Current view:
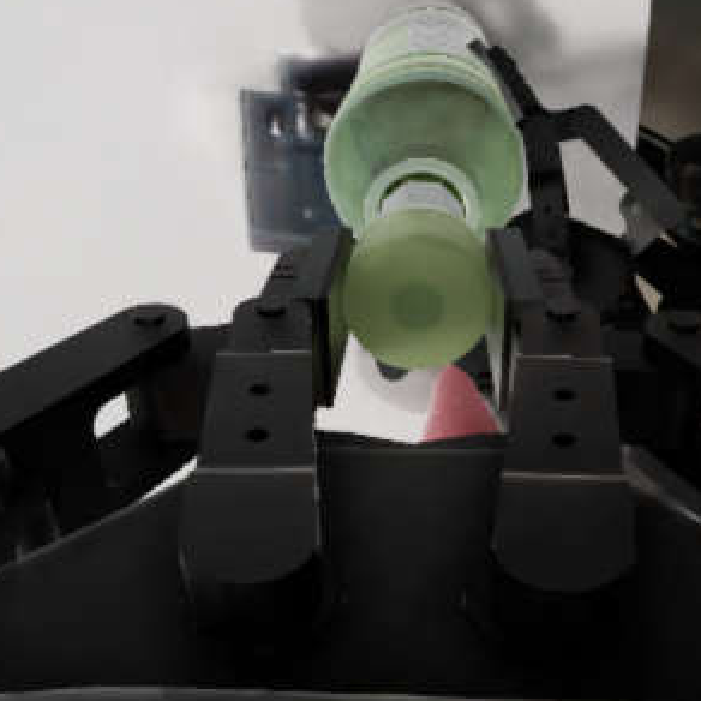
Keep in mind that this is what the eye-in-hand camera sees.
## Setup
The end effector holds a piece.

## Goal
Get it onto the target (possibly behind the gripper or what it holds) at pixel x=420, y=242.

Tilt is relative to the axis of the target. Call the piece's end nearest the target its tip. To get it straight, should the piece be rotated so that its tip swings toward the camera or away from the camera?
Toward the camera

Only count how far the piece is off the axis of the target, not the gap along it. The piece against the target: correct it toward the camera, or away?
away
